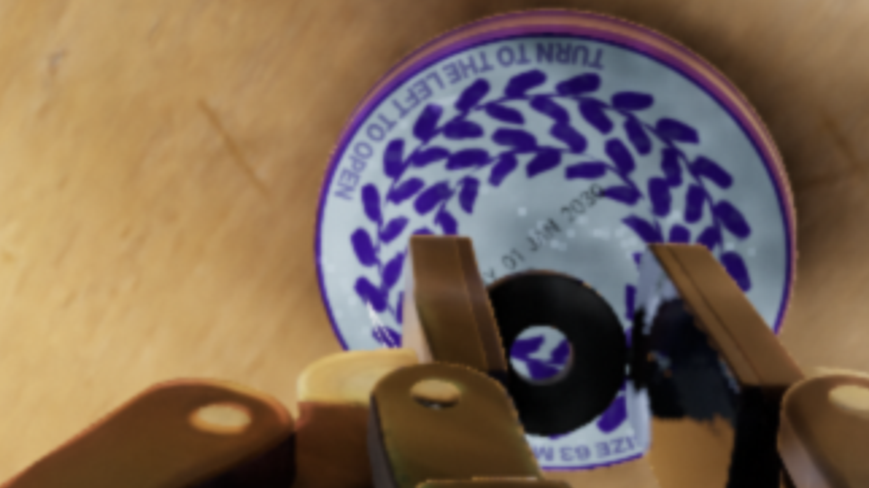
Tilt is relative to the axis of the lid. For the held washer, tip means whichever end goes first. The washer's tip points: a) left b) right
a
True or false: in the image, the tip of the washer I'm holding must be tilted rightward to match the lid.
True
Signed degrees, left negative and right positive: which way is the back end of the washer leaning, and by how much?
+11.1°
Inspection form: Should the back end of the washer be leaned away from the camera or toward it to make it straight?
The back end should be leaned 7.4° away from the camera.
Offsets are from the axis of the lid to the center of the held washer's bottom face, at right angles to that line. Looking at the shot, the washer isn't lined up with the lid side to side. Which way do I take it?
Left
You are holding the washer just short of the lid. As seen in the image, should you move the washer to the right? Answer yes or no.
No
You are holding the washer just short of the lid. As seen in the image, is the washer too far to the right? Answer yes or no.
Yes
